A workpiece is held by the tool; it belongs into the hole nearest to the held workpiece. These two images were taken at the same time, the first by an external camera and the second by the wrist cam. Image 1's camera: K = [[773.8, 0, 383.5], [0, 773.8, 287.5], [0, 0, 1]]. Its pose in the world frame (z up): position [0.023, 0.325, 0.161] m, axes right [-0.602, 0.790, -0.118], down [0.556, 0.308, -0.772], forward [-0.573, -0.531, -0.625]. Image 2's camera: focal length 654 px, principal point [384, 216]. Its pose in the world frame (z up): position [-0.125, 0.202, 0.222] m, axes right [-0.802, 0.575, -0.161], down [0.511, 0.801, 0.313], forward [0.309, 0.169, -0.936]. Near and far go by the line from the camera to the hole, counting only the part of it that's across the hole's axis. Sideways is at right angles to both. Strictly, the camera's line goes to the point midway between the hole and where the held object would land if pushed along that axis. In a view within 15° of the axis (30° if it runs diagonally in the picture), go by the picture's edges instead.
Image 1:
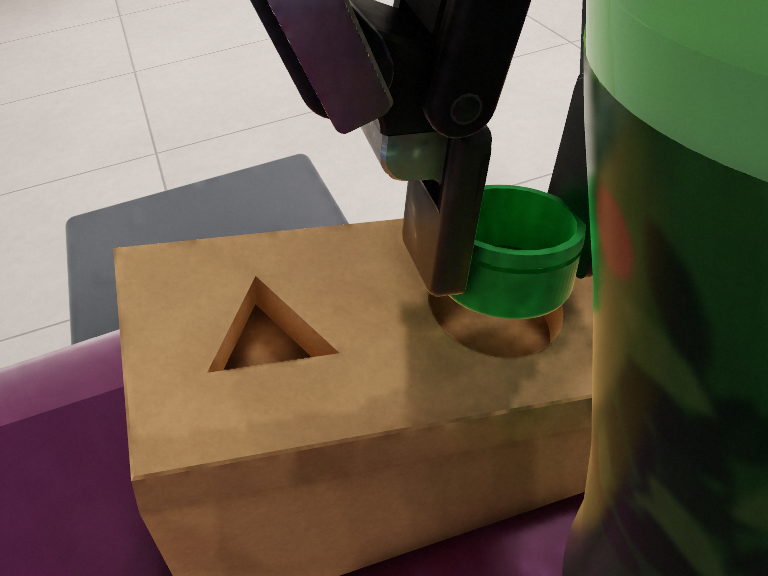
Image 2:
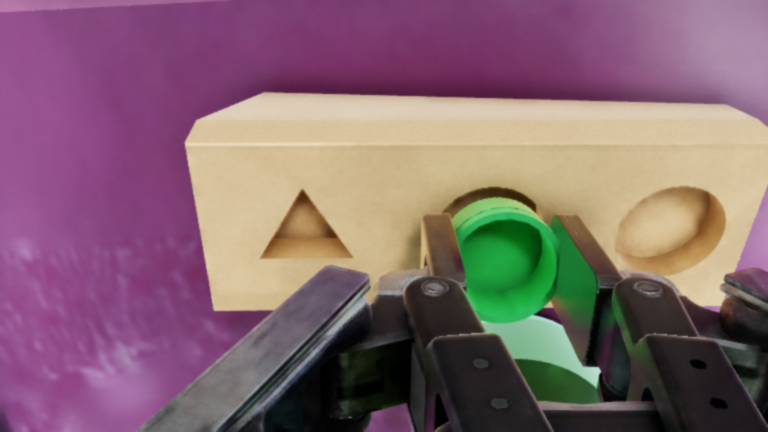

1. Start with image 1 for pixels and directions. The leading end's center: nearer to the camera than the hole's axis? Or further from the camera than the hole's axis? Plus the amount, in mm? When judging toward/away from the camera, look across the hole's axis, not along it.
further, 0.1 mm

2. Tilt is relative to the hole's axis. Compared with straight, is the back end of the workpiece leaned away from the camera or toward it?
Away from the camera

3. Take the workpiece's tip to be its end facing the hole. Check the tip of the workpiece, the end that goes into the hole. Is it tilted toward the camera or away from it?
Toward the camera

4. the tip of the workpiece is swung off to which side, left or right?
right

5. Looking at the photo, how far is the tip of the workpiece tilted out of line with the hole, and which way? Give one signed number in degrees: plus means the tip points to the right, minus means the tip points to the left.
10°
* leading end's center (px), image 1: [503, 283]
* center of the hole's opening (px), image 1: [495, 300]
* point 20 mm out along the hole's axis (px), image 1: [519, 239]
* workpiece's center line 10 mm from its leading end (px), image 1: [509, 244]
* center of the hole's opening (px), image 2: [488, 234]
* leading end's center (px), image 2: [492, 247]
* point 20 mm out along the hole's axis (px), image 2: [501, 279]
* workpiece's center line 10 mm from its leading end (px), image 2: [499, 260]
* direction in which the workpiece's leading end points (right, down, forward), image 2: [-0.02, -0.29, 0.96]
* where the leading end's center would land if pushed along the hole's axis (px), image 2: [489, 234]
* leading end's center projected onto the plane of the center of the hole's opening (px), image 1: [496, 300]
